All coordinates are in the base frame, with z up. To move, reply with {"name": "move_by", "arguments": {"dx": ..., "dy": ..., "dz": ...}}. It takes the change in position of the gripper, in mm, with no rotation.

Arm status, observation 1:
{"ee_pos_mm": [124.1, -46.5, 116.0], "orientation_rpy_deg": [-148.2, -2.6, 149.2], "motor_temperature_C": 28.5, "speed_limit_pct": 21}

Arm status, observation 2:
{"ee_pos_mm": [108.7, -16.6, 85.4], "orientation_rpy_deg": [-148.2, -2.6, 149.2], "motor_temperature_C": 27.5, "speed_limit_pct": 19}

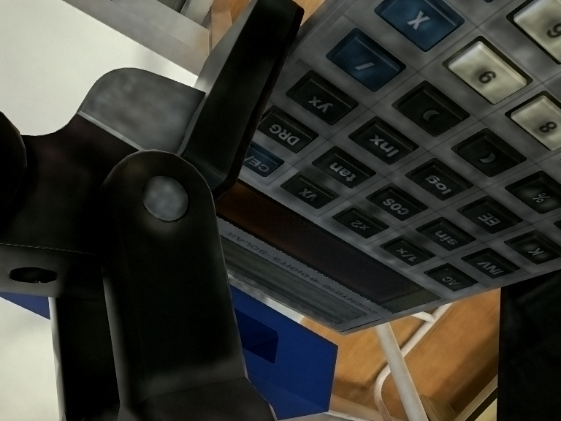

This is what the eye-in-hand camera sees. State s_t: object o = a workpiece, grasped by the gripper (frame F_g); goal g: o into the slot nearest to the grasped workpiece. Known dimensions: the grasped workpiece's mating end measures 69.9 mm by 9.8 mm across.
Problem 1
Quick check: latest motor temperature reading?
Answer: 27.5 C
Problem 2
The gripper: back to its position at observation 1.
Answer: {"name": "move_by", "arguments": {"dx": 15.4, "dy": -29.9, "dz": 30.6}}
